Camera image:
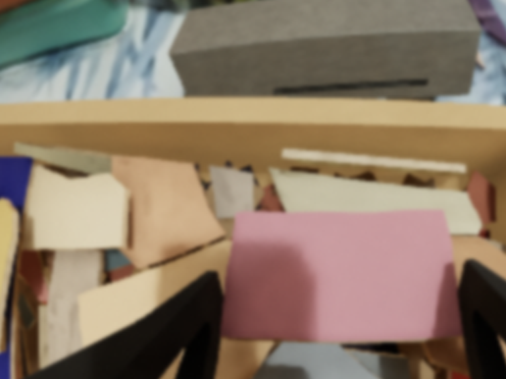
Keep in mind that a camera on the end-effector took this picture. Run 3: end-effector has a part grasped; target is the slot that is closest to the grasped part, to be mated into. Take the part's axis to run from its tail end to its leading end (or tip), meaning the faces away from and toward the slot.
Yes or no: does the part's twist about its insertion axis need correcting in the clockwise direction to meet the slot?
No
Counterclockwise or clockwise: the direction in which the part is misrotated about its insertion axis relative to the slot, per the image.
clockwise
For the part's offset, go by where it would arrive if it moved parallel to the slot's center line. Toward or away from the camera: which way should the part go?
Away from the camera
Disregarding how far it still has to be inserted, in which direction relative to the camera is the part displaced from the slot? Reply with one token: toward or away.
toward
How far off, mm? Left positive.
4.8 mm
